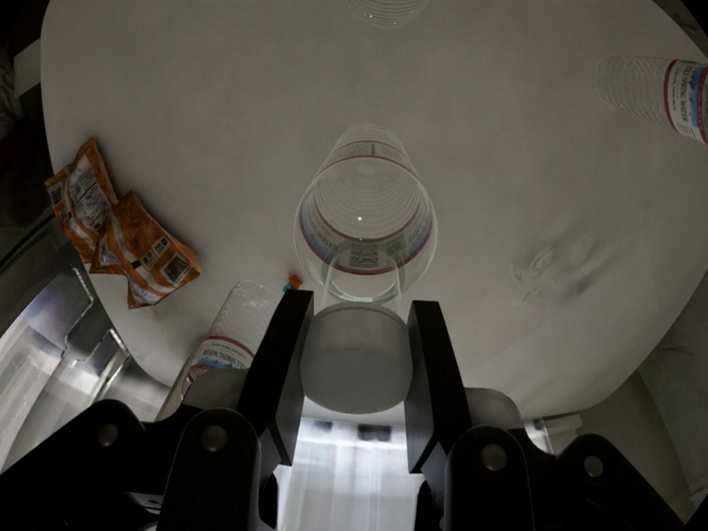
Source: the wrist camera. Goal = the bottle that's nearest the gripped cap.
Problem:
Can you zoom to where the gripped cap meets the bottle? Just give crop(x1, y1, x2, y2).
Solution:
crop(180, 130, 460, 410)
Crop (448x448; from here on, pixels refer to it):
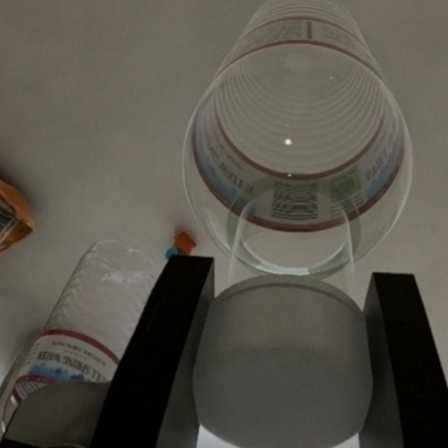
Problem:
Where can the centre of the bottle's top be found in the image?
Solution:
(293, 235)
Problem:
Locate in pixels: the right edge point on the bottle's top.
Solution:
(361, 238)
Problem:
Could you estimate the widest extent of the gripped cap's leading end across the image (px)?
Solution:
169
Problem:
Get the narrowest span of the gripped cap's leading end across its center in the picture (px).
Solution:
118
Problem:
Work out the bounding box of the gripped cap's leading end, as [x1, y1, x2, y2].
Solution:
[200, 273, 368, 393]
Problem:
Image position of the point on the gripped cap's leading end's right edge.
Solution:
(367, 343)
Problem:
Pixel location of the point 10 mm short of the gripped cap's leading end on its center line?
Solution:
(281, 385)
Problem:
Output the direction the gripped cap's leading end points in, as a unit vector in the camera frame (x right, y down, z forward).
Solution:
[0.05, -0.48, 0.88]
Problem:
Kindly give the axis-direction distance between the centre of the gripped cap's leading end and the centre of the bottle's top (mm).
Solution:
29.8
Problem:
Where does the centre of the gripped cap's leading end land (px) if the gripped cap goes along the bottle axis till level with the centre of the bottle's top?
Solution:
(290, 234)
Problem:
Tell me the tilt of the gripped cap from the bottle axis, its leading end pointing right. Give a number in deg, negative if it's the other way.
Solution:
0
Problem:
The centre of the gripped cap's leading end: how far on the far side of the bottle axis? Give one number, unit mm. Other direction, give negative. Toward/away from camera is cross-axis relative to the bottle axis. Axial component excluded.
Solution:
-0.1
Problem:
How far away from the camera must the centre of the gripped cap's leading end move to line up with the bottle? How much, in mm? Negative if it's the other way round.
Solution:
0.1
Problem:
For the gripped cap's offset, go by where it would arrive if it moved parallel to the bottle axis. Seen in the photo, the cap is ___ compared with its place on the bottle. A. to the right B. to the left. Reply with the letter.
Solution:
B
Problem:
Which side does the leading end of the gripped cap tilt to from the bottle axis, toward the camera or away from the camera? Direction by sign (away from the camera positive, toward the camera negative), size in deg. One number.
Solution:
6
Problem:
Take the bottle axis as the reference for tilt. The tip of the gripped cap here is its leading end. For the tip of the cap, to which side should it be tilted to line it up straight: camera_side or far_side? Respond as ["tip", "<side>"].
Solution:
["tip", "camera_side"]
